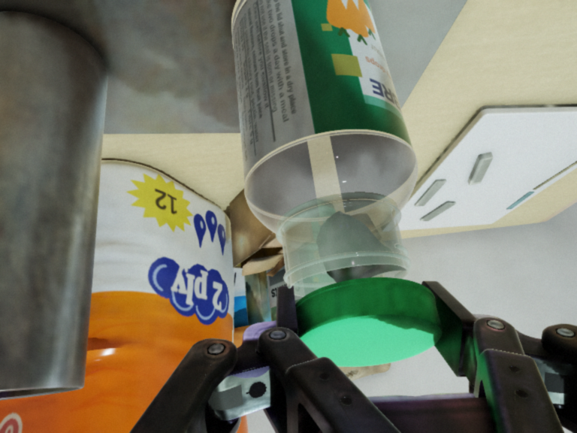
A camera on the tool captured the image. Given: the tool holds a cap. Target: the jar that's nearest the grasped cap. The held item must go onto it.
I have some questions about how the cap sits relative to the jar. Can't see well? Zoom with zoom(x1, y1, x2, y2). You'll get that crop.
zoom(220, 200, 440, 420)
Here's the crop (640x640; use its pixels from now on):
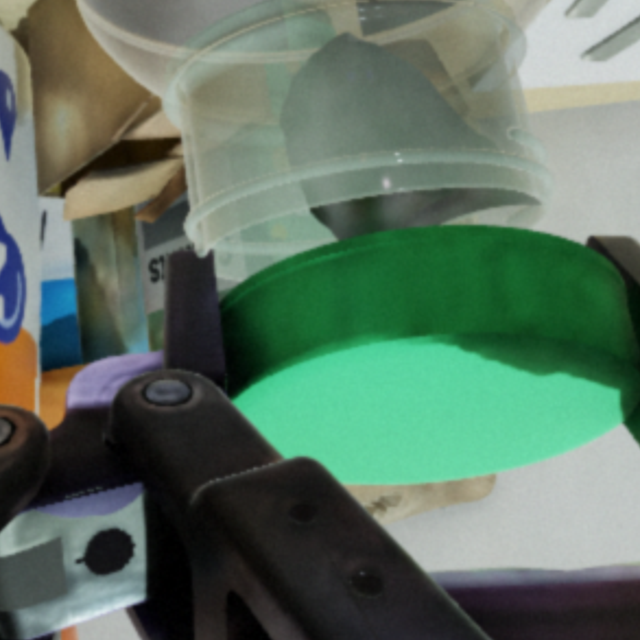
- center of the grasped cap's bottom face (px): (411, 326)
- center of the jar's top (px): (371, 241)
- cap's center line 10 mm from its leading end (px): (423, 395)
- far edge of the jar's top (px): (379, 274)
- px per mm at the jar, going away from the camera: 1.5
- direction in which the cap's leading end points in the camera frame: [-0.04, -0.78, 0.62]
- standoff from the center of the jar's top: 12.5 mm
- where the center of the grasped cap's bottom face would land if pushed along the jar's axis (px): (395, 241)
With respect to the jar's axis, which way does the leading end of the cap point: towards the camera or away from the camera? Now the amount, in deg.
15° away
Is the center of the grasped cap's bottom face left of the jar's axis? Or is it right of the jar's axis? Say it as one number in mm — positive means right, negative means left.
3.3
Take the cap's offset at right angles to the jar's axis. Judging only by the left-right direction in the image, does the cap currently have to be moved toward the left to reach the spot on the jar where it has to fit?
Yes
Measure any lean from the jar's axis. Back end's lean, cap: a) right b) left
b
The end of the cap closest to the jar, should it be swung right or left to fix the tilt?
It should be swung left.
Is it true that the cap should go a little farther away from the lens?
No
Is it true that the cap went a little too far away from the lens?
Yes
